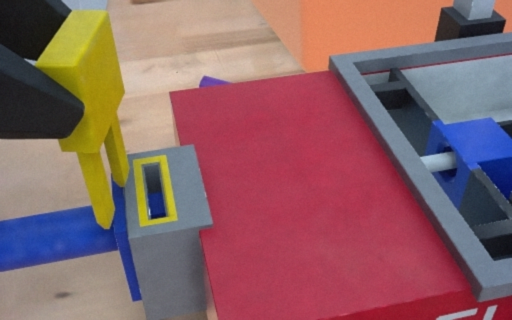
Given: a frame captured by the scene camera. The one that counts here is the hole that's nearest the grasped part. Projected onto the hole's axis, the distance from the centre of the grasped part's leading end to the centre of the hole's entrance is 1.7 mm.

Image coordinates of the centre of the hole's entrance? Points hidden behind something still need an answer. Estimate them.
[153, 188]
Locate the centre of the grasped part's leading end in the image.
[116, 202]
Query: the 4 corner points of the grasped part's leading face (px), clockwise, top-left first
[121, 177], [129, 177], [110, 230], [102, 230]
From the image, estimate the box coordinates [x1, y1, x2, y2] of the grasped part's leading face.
[102, 177, 129, 230]
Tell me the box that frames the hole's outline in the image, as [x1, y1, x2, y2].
[140, 160, 168, 219]
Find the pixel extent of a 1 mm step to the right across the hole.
3.0
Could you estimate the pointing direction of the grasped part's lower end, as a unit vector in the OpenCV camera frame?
[0.03, 0.76, 0.65]
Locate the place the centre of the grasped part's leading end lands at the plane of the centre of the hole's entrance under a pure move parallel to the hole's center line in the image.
[117, 206]
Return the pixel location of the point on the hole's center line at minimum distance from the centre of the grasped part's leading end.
[153, 184]
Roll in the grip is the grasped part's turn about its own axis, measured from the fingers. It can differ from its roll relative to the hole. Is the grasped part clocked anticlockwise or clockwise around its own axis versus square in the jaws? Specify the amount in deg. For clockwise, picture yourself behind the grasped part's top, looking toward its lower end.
clockwise, 13 degrees
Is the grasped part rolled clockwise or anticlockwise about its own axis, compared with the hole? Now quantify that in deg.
clockwise, 17 degrees
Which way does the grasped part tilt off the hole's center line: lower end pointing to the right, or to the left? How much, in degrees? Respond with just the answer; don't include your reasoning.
right, 1 degree
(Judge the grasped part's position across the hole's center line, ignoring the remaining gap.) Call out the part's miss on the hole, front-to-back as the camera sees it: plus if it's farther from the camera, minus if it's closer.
-5.2 mm
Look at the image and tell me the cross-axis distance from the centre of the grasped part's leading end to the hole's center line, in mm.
14.0 mm
